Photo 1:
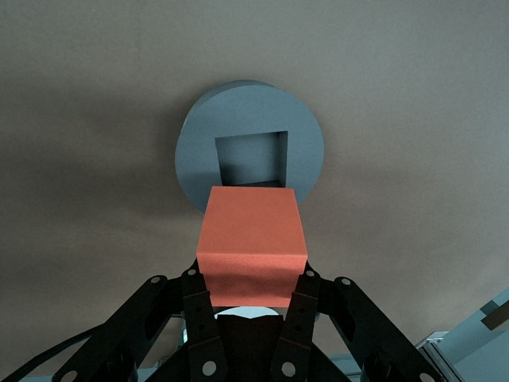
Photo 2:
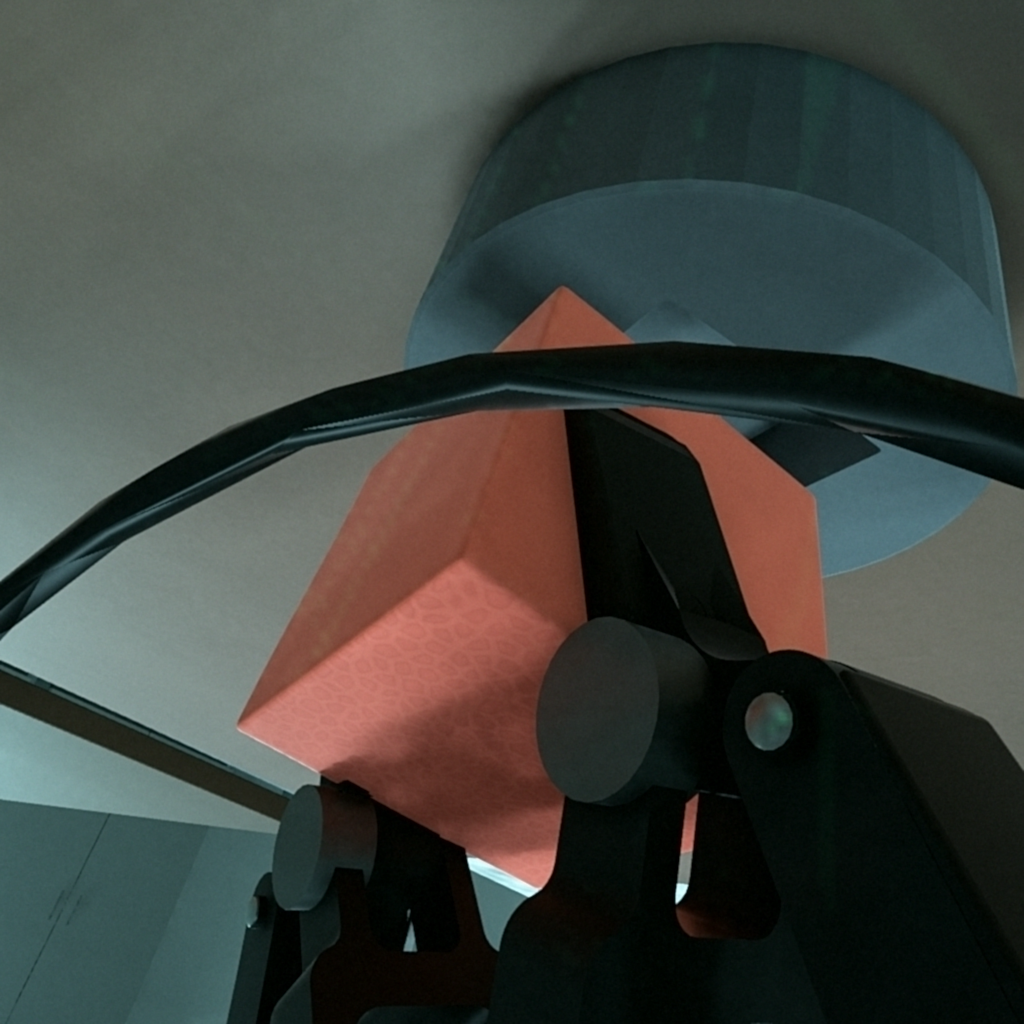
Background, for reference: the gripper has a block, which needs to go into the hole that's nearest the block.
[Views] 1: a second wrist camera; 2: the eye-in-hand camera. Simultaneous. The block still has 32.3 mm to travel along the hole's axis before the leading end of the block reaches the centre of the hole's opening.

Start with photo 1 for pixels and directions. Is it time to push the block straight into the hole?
No. Tilt the block's back end 12° right and 3° closer to the camera, pivoting on its leading end. Twist it 3° counterclockwise, as seen from its back end. Shift the block 14.1 mm right and 25.2 mm closer to the camera. Then slide it straight in.
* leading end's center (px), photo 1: [252, 215]
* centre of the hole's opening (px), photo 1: [253, 167]
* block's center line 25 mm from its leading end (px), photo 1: [251, 239]
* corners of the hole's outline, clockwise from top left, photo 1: [213, 137], [288, 130], [285, 191], [223, 200]
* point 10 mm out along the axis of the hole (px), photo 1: [255, 172]
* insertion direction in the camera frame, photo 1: [-0.18, -0.52, 0.83]
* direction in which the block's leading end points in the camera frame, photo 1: [0.00, -0.62, 0.79]
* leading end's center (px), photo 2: [578, 482]
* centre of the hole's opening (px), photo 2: [678, 441]
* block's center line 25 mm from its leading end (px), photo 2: [555, 580]
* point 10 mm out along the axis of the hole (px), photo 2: [673, 475]
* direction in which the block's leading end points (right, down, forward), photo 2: [0.21, -0.69, 0.69]
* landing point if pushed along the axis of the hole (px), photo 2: [607, 361]
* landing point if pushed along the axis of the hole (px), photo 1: [246, 194]
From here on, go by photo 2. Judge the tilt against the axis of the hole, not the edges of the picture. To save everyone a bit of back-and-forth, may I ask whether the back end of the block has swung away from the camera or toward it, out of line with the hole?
Toward
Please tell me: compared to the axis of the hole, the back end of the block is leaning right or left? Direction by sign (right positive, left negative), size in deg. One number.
1
